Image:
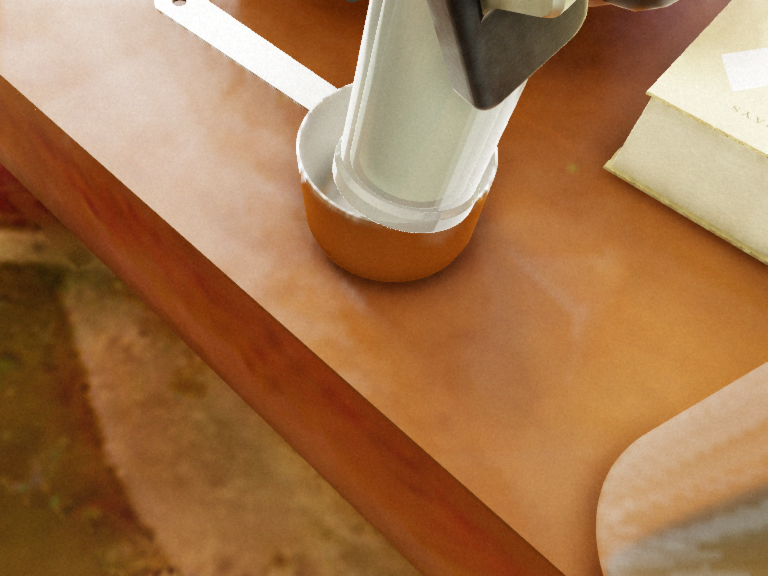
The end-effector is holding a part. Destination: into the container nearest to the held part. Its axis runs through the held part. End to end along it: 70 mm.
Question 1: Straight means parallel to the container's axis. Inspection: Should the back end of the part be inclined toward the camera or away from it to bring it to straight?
The back end should be inclined 7.9° toward the camera.
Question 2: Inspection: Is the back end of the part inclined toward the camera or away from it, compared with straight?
The back end is inclined 7.9° away from the camera.
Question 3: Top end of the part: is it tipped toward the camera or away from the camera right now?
away
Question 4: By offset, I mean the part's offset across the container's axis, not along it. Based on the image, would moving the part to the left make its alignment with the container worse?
No
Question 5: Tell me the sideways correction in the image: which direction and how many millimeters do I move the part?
Left, 3 mm
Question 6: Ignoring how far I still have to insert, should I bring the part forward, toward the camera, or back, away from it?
I should bring it back.
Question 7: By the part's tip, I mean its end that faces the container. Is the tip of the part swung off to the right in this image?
No.
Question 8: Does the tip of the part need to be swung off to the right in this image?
Yes.
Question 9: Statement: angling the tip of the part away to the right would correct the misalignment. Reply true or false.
true
